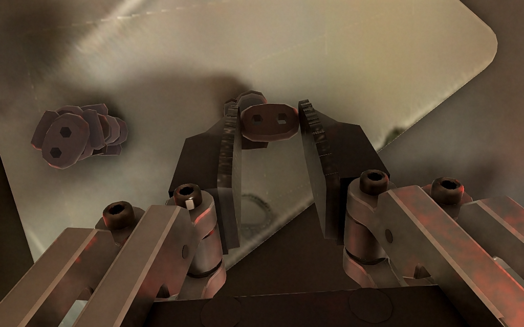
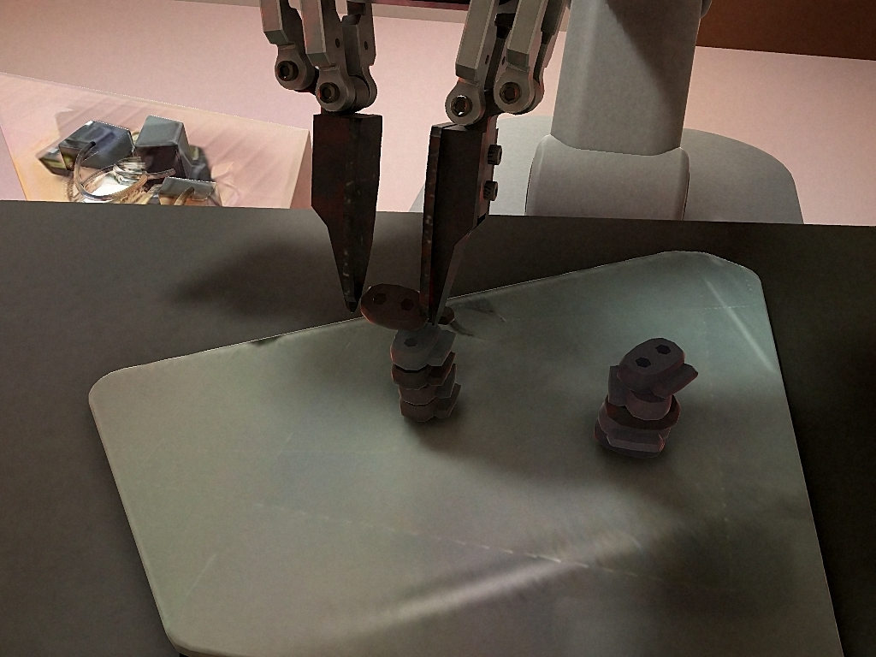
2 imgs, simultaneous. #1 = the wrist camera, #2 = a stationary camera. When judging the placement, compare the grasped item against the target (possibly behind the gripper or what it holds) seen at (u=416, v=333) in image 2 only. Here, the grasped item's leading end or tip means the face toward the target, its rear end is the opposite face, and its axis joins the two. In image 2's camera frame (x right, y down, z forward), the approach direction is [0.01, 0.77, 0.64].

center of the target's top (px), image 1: (252, 122)
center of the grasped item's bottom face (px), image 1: (269, 125)
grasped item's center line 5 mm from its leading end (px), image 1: (269, 121)
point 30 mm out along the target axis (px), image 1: (250, 129)
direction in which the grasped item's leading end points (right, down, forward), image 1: [0.04, 0.23, 0.97]
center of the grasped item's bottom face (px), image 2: (397, 312)
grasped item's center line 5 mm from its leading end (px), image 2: (394, 305)
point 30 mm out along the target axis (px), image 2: (412, 255)
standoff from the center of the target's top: 6 mm
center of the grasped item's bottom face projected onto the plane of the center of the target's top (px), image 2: (398, 327)
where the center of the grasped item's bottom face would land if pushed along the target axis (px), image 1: (269, 124)
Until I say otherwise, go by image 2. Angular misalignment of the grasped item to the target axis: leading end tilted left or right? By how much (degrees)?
right, 8°
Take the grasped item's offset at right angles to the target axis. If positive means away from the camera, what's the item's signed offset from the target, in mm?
+4 mm
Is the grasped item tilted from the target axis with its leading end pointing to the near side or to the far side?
far side
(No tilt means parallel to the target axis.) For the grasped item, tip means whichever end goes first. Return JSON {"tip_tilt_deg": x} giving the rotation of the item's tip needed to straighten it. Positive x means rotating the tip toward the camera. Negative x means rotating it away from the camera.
{"tip_tilt_deg": 23}
